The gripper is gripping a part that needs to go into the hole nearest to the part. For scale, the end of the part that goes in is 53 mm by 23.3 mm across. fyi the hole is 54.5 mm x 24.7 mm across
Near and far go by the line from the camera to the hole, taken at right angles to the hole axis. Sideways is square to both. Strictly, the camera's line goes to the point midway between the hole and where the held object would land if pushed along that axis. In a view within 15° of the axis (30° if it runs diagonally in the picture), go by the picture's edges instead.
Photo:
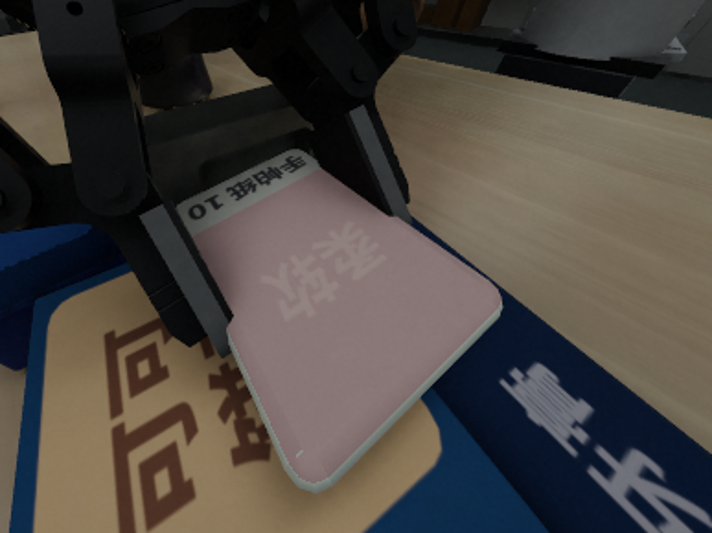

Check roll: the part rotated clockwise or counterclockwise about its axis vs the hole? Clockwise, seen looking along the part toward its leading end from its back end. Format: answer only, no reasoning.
counterclockwise
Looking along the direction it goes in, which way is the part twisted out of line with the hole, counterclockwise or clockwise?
It's twisted 7° counterclockwise out of line.
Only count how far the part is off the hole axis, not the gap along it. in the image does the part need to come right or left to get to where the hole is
right
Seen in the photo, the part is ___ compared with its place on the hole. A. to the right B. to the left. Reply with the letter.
B
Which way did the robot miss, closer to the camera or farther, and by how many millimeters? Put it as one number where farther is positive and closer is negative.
-10 mm
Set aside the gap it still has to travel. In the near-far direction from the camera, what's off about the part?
It's too near the camera.
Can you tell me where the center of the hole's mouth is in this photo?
(260, 166)
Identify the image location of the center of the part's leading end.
(242, 192)
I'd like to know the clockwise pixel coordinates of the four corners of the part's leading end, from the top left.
(171, 203), (294, 144), (296, 183), (191, 239)
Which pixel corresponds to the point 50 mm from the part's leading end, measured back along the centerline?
(327, 300)
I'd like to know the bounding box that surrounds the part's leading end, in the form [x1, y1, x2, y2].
[171, 144, 296, 239]
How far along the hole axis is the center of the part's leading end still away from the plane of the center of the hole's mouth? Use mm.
13 mm
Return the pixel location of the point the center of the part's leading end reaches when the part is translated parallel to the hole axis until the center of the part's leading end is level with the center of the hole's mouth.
(227, 174)
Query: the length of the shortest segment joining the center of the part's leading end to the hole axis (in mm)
16 mm
